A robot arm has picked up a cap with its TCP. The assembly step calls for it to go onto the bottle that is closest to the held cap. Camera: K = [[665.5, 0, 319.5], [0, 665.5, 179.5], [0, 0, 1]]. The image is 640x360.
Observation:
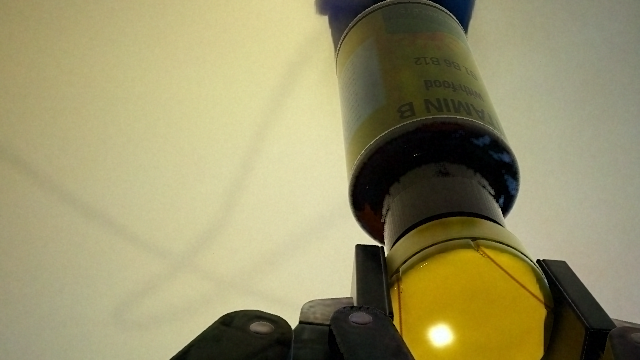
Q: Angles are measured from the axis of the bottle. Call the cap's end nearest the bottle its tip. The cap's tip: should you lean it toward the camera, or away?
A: toward
